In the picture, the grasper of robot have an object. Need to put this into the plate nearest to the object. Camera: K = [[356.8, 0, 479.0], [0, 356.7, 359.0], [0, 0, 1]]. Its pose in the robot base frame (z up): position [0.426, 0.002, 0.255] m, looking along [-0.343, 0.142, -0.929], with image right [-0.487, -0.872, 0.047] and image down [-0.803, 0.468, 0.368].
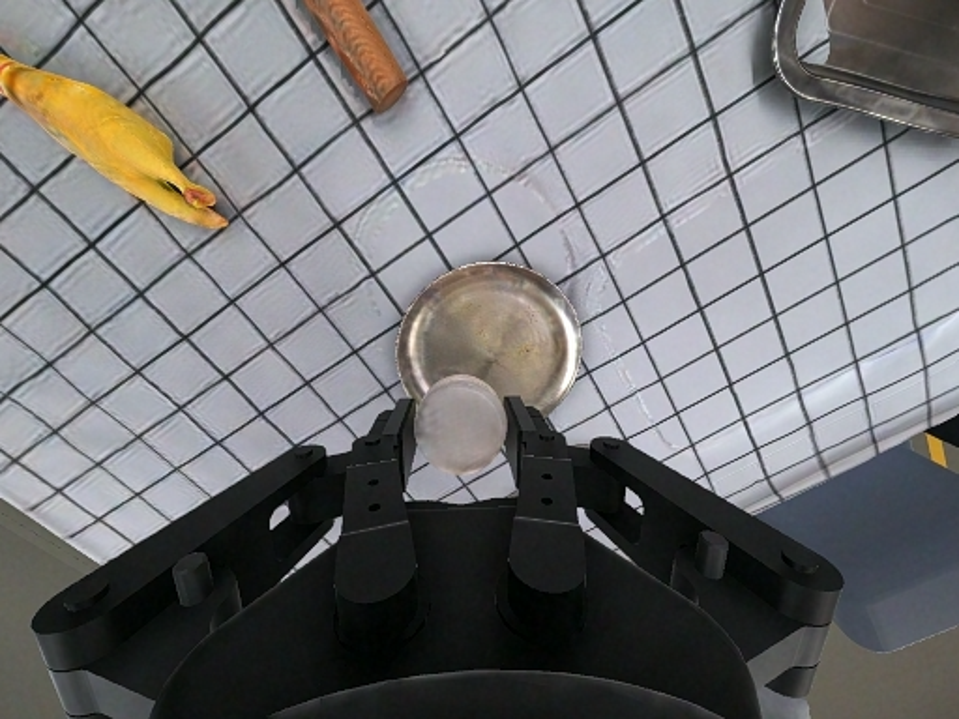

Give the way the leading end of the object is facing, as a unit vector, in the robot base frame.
[-0.24, 0.14, -0.96]

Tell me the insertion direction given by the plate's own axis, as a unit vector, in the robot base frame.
[0.00, 0.00, -1.00]

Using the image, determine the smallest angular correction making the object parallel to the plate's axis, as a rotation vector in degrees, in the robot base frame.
[-8, -14, 0]

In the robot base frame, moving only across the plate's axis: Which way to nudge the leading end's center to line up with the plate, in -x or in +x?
-x

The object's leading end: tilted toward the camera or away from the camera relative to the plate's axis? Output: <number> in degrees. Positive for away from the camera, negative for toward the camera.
16

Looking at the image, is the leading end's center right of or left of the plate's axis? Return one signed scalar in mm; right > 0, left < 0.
-20.9

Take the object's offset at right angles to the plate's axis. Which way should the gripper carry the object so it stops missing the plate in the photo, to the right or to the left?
It should carry it to the right.

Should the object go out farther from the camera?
Yes

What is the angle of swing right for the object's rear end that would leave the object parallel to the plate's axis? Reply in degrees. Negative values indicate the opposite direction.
-2

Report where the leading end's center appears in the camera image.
x=460, y=417

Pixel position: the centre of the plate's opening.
x=491, y=357

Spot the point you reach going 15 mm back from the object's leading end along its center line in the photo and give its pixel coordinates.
x=460, y=427

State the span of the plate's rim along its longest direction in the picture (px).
181 px

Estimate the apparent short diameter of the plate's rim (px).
167 px

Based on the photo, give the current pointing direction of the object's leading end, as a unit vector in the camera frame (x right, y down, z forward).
[-0.05, -0.10, 0.99]

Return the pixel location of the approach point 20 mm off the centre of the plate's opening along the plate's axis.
x=493, y=368

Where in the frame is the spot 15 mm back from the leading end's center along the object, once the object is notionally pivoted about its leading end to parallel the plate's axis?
x=460, y=436

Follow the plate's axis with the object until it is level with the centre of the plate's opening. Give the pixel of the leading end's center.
x=461, y=341
